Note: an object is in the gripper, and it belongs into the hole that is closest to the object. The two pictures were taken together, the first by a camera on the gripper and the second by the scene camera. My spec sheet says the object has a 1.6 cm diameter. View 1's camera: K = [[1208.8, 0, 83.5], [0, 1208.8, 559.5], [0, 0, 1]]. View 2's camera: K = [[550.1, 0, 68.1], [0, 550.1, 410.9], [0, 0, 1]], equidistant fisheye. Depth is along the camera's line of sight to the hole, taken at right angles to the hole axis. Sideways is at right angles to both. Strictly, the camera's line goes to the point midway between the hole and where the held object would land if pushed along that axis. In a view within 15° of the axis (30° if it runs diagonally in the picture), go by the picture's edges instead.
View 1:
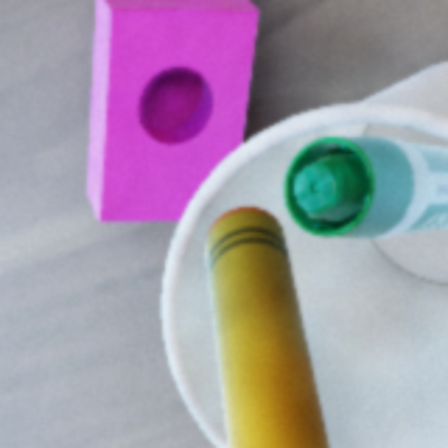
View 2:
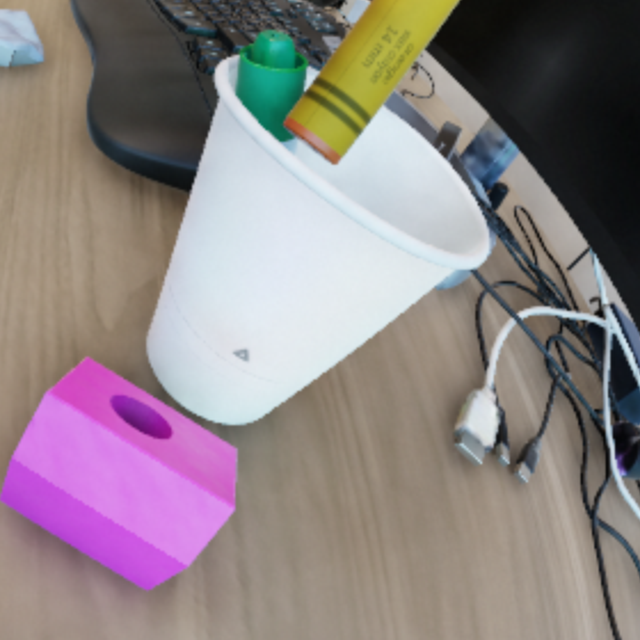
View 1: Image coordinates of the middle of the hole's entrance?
(176, 106)

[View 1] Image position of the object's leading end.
(244, 240)

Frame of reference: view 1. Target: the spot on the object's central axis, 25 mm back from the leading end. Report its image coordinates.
(255, 310)

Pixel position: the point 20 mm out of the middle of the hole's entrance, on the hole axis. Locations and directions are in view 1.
(193, 133)

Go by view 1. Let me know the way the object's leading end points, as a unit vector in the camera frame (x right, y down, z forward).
[0.01, -0.70, 0.71]

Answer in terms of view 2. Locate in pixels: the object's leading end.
(308, 145)

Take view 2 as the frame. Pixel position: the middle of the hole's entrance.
(141, 416)

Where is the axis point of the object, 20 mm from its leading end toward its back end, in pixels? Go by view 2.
(356, 81)

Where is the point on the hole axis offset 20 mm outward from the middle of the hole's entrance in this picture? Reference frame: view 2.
(180, 353)

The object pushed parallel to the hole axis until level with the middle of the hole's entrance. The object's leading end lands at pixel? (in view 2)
(142, 422)

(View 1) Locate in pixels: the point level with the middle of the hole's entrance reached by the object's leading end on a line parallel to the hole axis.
(163, 109)

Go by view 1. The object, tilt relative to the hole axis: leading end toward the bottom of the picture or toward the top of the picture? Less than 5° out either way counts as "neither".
up

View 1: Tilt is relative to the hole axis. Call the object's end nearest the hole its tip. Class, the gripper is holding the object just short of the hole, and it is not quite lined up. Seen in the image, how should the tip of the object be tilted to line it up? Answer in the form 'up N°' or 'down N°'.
down 6°

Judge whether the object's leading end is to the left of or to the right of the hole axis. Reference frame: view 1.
left

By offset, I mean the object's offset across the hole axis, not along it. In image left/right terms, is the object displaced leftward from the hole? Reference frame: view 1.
Yes

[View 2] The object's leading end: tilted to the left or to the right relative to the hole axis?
left

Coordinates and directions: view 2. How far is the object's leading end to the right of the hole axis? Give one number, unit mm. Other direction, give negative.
+1.0

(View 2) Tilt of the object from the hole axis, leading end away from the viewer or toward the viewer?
away

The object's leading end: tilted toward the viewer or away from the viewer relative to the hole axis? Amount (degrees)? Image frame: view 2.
9° away
